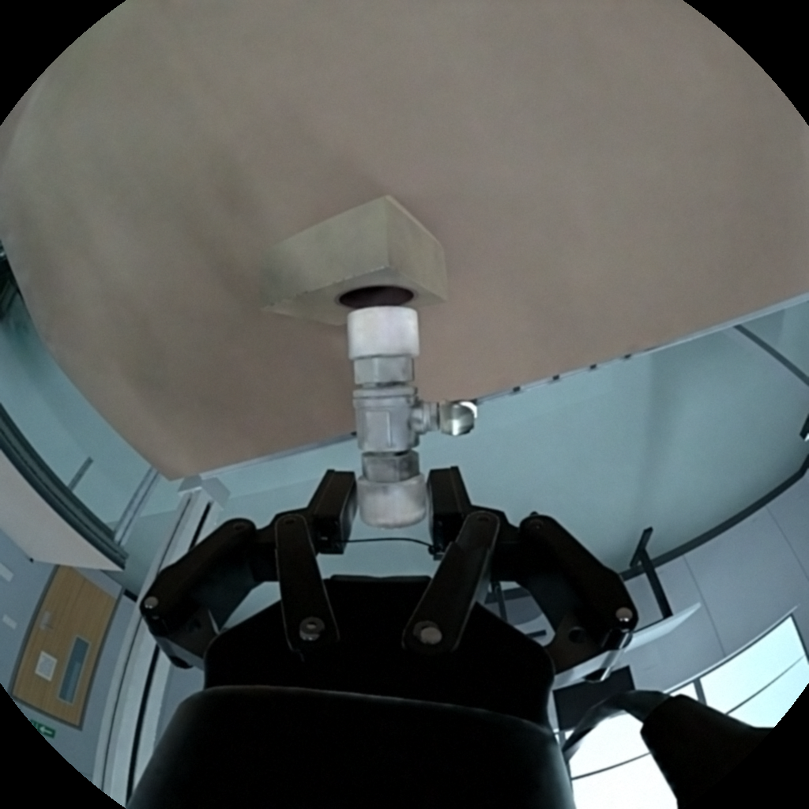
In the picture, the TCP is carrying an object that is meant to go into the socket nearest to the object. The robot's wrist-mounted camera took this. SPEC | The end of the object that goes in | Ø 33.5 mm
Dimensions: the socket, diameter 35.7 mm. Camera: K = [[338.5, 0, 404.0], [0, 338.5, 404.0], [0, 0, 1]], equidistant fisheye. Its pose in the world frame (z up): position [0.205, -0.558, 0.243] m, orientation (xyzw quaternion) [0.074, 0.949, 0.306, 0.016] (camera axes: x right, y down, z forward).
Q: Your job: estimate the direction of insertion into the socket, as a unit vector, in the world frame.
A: [-0.06, -0.82, -0.57]

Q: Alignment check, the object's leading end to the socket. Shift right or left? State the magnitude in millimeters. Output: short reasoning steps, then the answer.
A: Leading end at (382,314), socket at (376,298)
Gap along the axis ≈ 7.2 mm
Pushed straight in, it lands at (381,300)
Its miss has a component of 4.6 px right
Scale that way ≈ 2.08 px/mm
Offset = 4.6 / 2.08 = 2.2 mm
=> 2.2 mm left

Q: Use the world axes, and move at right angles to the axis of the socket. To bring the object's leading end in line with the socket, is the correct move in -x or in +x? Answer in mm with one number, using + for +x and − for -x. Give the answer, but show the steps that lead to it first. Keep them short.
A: Move right ≈ -2.2 mm, along [-0.99, 0.12, -0.07]
Move away from the camera ≈ -3.8 mm, along [0.13, 0.56, -0.82]
x: -2.2 × -0.99 + -3.8 × 0.13 = 1.7 mm
=> 1.7

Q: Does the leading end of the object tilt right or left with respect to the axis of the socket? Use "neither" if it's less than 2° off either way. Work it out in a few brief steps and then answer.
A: Leading end at (382,314)
50 mm back along its center line: (387,418)
If it were straight, that would be at (389,418)
The difference has a component of 2.0 px left
At about 2.1 px/mm, that's 2.0 / 2.1 = 1.0 mm
Its tail end leans asin(1.0 / 50) = 1° that way, so its leading end points right
=> neither

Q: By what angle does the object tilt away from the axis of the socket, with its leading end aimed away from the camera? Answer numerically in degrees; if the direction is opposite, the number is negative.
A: -2

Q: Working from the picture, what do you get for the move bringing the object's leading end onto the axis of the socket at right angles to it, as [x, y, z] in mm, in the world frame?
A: [1.7, -2.4, 3.2]
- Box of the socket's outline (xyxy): [338, 285, 413, 308]
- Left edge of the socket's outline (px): (339,301)
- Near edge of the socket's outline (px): (375,286)
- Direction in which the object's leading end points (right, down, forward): [-0.05, -1.00, -0.05]
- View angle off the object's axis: 78°
